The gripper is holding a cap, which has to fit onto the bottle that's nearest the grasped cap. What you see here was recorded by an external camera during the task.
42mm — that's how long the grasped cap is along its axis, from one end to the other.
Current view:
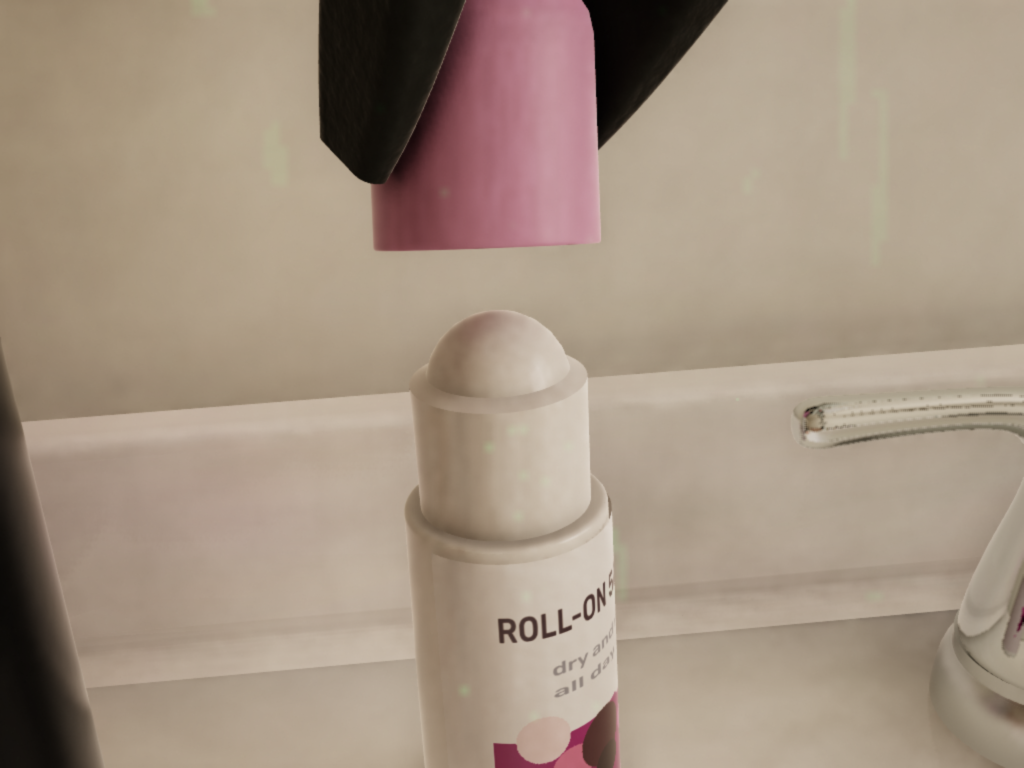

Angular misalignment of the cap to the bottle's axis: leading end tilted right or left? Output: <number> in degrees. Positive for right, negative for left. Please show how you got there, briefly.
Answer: Leading end at (487, 246)
30 mm back along its center line: (479, 56)
If it were straight, that would be at (475, 54)
The difference has a component of 4.4 px right
At about 6.45 px/mm, that's 4.4 / 6.45 = 0.7 mm
Its top leans asin(0.7 / 30) = 1° that way, so its leading end points left
So: -1

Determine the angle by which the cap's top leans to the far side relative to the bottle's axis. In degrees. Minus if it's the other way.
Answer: 14

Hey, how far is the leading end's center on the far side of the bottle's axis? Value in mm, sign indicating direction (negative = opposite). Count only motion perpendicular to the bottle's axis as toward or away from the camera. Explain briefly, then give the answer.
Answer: Leading end at (487, 246), bottle at (494, 314)
Gap along the axis ≈ 11.7 mm
Pushed straight on, it lands at (491, 315)
Its miss has a component of 0.5 px to the near side
Scale that way ≈ 1.92 px/mm
Offset = 0.5 / 1.92 = 0.3 mm
So: -0.3

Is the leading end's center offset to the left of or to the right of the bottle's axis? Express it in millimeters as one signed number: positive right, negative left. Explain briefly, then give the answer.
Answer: Leading end at (487, 246), bottle at (494, 314)
Gap along the axis ≈ 11.7 mm
Pushed straight on, it lands at (491, 315)
Its miss has a component of 2.5 px left
Scale that way ≈ 6.01 px/mm
Offset = 2.5 / 6.01 = 0.4 mm
So: -0.4

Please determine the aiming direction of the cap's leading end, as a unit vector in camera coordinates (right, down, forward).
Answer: [0.04, 0.99, 0.14]

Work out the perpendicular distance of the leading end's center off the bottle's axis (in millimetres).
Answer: 0.5 mm
